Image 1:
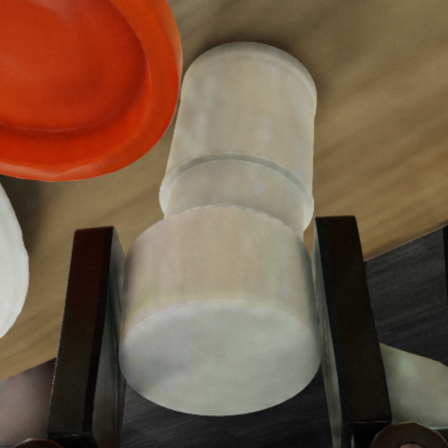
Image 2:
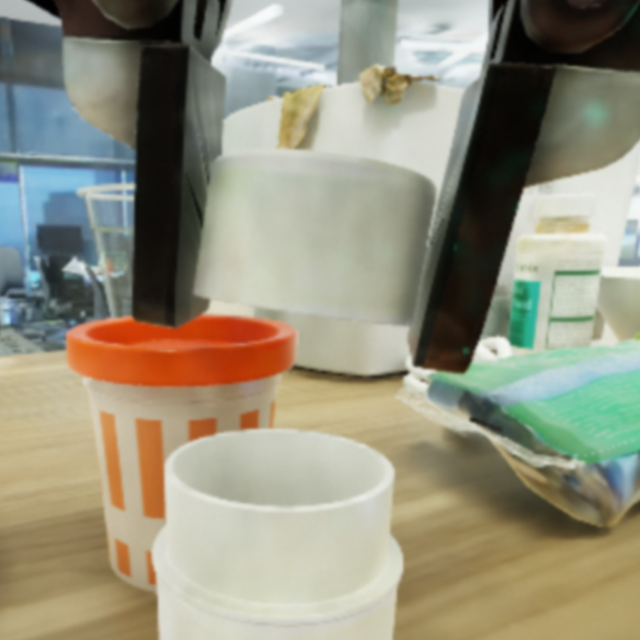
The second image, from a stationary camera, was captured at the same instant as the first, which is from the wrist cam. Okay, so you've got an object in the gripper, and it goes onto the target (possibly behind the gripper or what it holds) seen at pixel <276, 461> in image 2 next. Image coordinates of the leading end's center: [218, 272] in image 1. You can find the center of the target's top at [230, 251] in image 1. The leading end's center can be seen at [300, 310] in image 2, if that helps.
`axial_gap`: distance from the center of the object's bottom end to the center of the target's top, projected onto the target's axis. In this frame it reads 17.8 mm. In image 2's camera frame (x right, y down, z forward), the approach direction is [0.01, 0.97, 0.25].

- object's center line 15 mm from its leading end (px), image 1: [219, 342]
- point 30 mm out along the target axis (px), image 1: [213, 382]
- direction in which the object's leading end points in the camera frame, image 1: [-0.03, -0.74, 0.67]
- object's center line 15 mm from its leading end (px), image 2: [317, 207]
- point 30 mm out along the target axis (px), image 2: [279, 222]
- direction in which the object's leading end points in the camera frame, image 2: [-0.14, 0.97, 0.20]
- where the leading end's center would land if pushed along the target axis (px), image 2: [297, 423]
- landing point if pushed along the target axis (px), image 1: [228, 194]
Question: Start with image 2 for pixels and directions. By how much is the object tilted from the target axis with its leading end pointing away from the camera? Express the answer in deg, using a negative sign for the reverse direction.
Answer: -4.3
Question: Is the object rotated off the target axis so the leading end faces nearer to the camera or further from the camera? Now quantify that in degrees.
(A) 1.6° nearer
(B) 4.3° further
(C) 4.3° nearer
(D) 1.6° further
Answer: C
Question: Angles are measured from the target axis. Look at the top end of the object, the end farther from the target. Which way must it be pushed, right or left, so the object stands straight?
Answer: Left
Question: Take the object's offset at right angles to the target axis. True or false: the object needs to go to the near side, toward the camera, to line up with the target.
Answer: True
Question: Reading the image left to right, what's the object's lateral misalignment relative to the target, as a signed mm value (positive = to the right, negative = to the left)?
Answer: +2.9 mm
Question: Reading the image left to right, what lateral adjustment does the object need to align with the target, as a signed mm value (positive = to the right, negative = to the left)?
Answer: -2.9 mm
